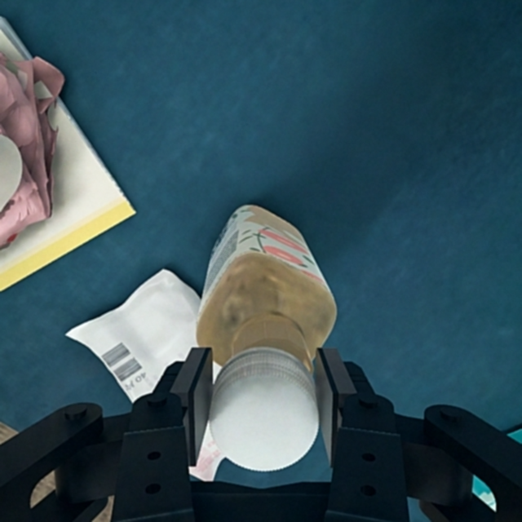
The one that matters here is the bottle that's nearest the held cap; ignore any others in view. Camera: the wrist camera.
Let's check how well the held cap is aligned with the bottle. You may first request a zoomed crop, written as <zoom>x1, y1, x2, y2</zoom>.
<zoom>210, 280, 380, 450</zoom>
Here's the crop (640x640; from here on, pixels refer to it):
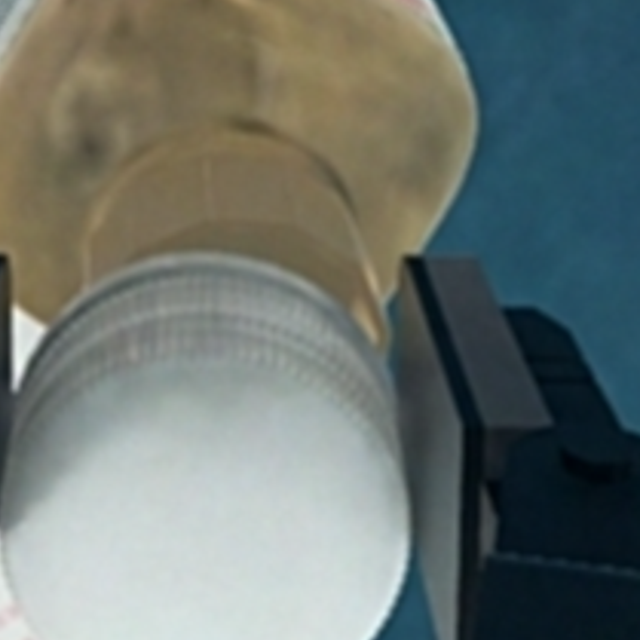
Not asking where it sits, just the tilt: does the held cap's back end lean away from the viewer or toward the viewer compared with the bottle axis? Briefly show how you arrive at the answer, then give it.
If it were straight, the held cap would be seen about 35° from end-on
It's seen about 29° from end-on
Its back end leans 35 - 29 = 6° toward the viewer, so its leading end points away from the viewer
=> toward
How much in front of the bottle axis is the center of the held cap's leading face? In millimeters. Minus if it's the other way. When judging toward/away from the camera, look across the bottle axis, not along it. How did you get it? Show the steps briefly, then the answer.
Leading end at (204, 432), bottle at (235, 357)
Gap along the axis ≈ 9.3 mm
Pushed straight on, it lands at (200, 378)
Its miss has a component of 16.7 px away from the viewer
Scale that way ≈ 8.43 px/mm
Offset = 16.7 / 8.43 = 2.0 mm
=> -2.0
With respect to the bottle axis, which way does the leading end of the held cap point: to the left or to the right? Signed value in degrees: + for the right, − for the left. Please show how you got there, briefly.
Leading end at (204, 432)
10 mm back along its center line: (204, 487)
If it were straight, that would be at (210, 497)
The difference has a component of 4.9 px to the left
At about 10.89 px/mm, that's 4.9 / 10.89 = 0.4 mm
Its back end leans asin(0.4 / 10) = 2° that way, so its leading end points to the right
=> 2
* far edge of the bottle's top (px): (248, 489)
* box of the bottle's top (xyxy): [79, 217, 389, 489]
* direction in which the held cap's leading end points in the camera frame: [0.01, -0.20, 0.98]
